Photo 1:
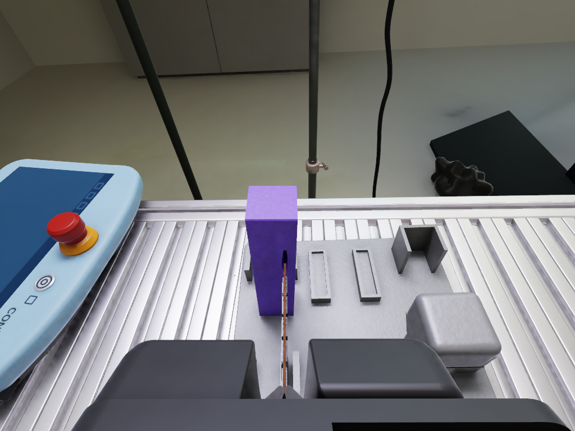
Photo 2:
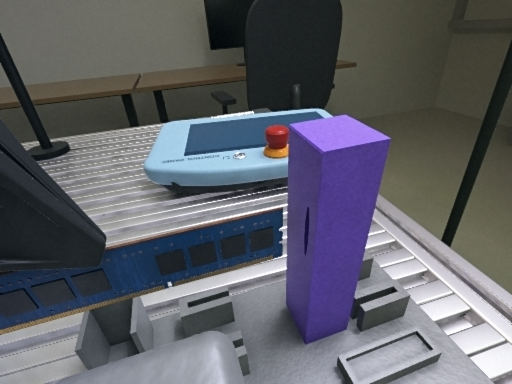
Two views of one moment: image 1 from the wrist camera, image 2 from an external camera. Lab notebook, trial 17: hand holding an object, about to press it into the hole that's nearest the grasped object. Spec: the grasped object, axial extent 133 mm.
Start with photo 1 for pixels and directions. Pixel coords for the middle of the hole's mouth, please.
(284, 263)

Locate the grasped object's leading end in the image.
(284, 275)

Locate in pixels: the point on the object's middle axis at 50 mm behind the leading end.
(284, 352)

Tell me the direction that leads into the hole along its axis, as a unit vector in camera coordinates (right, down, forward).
[0.00, -0.74, 0.67]

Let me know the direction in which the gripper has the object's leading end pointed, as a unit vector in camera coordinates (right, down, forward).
[0.00, -0.74, 0.68]

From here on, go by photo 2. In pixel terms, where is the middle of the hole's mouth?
(306, 232)

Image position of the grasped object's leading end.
(282, 232)

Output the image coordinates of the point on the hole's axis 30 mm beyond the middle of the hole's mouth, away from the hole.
(248, 248)

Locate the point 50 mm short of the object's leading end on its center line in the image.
(174, 260)

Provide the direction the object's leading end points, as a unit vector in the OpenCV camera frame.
[0.95, -0.20, 0.23]

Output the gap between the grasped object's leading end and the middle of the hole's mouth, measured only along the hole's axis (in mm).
13 mm

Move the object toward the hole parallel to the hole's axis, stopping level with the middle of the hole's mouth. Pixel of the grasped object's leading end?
(307, 226)

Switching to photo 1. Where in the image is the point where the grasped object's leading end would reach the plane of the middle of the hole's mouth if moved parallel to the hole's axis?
(285, 259)

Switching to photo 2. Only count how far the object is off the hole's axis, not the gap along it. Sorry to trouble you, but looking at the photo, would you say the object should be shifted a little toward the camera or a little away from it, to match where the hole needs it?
away

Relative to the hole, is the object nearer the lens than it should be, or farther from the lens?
Nearer

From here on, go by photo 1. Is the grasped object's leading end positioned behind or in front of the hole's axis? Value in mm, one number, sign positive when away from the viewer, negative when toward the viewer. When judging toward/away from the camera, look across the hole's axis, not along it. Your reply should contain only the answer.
-4

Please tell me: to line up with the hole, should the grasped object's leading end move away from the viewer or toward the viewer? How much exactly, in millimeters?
Away, 4 mm
